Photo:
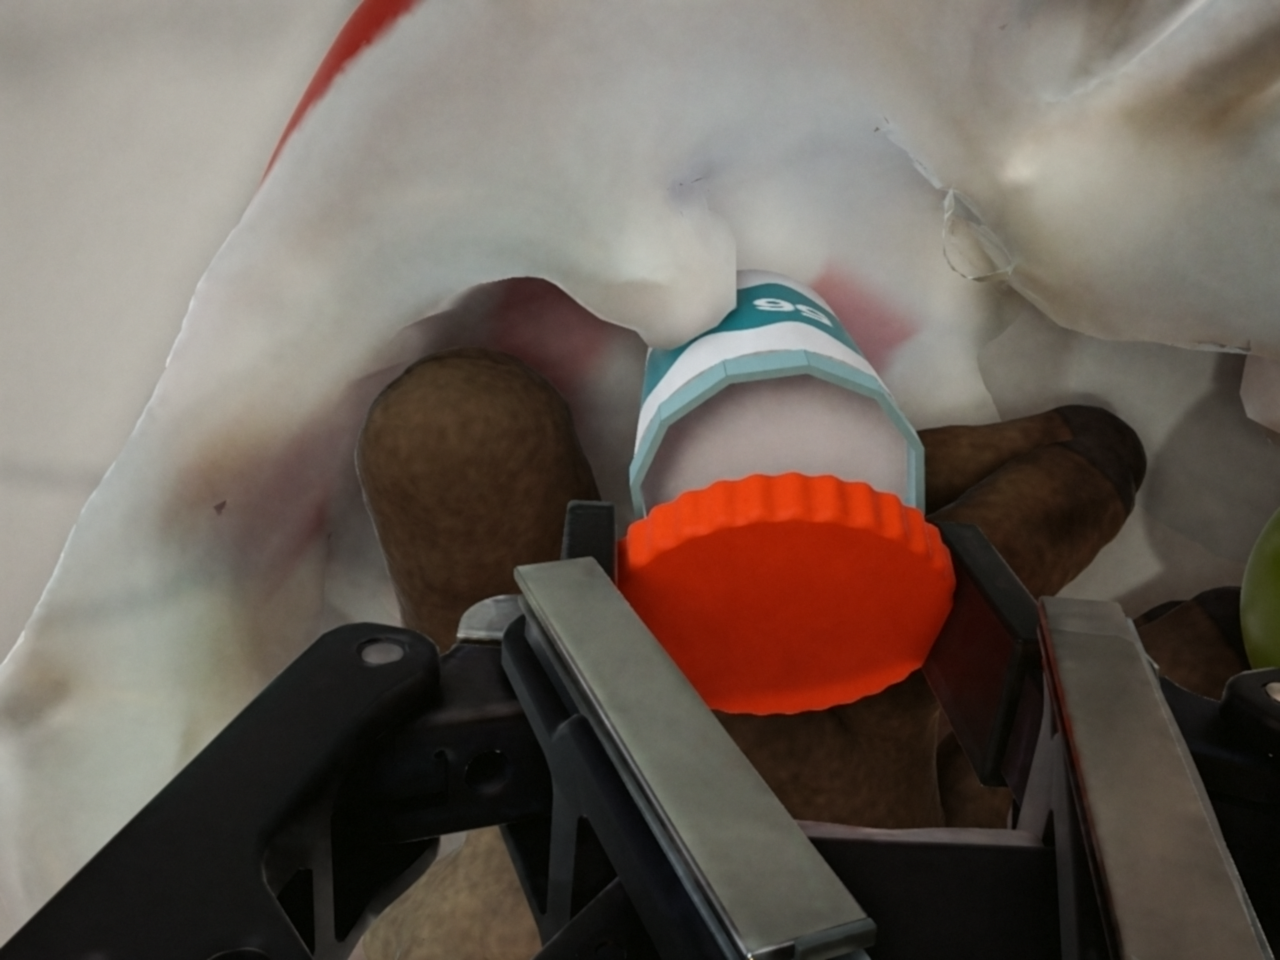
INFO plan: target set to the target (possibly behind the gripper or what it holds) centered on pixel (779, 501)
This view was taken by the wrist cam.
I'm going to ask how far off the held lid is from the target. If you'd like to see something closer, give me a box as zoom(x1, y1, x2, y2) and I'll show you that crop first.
zoom(420, 200, 1070, 850)
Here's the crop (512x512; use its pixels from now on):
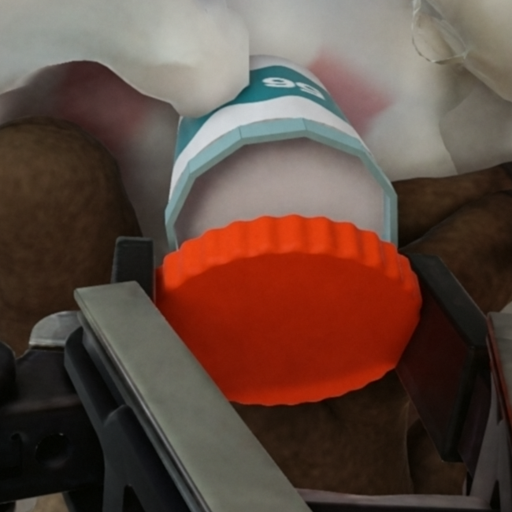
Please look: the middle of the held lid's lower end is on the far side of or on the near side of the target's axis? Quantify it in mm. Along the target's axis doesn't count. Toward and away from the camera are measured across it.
Far side, 8.2 mm
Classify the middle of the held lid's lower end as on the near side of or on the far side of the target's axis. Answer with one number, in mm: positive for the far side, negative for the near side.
8.2
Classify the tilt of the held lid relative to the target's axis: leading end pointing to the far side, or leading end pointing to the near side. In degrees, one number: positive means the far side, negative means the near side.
-17
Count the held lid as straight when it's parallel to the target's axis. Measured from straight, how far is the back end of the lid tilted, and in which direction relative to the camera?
17°, away from the camera
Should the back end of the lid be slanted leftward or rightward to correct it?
It should be slanted rightward.
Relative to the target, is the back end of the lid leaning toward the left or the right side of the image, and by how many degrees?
Toward the left side, 6 degrees
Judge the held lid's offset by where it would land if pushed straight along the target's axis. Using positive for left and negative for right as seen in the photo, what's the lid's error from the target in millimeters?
+3.6 mm
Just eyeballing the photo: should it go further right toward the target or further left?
It should go further right.
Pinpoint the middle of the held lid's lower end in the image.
(278, 302)
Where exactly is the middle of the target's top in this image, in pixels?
(282, 237)
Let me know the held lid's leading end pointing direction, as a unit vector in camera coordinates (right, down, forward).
[0.00, -0.75, 0.66]
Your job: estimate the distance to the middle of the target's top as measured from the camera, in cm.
17.2 cm
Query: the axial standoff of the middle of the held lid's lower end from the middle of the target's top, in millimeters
9.6 mm
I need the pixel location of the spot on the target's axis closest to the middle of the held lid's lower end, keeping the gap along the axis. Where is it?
(289, 264)
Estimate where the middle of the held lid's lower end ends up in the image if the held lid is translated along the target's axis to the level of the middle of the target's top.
(272, 274)
